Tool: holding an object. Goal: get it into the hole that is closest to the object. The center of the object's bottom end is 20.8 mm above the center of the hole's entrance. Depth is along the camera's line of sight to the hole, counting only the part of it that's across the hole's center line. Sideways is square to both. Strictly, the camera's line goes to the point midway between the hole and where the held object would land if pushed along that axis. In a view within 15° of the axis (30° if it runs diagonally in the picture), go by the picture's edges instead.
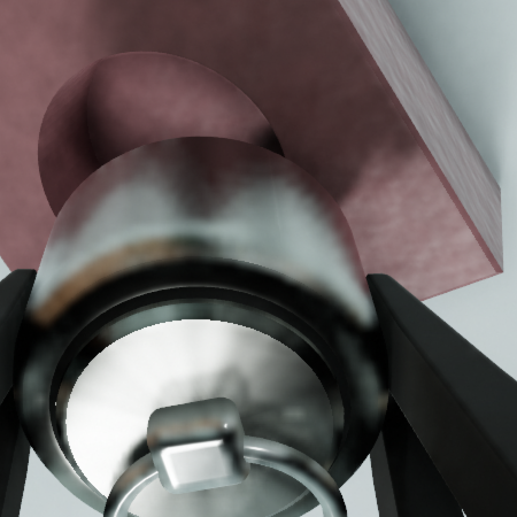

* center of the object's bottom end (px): (200, 274)
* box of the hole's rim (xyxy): [37, 51, 290, 294]
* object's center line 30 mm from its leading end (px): (198, 432)
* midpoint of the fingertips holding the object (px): (200, 306)
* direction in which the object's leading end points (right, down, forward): [0.03, -0.36, 0.93]
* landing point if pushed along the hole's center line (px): (238, 206)
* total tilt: 16.8 degrees
